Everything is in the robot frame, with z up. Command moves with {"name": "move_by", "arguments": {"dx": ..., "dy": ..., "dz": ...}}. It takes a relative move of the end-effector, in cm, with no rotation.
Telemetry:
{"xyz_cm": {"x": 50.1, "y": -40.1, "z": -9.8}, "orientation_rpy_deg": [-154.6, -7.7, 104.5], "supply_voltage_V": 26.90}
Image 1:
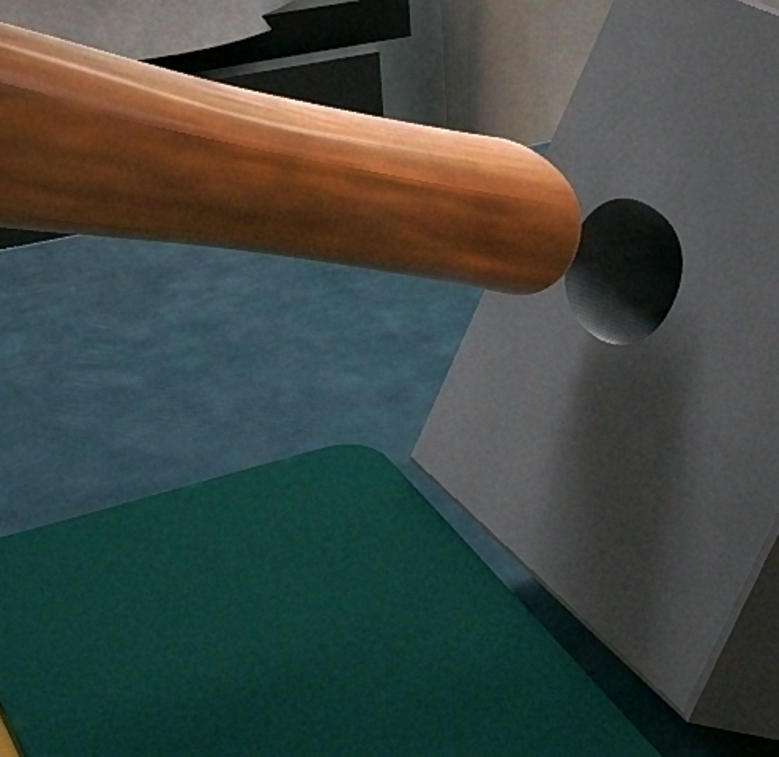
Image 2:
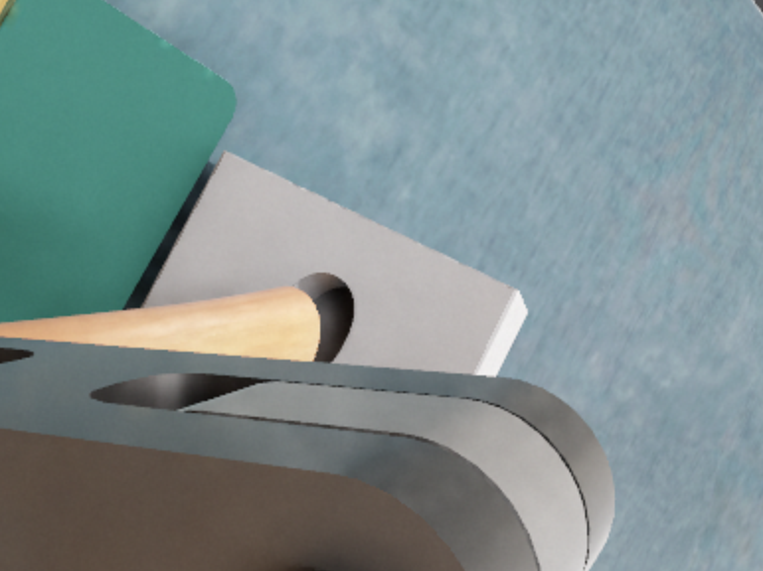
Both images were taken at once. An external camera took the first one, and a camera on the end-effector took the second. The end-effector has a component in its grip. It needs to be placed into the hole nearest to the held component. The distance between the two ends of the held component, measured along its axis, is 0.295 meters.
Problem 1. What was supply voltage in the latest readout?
26.90 V

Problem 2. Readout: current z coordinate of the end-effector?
-9.8
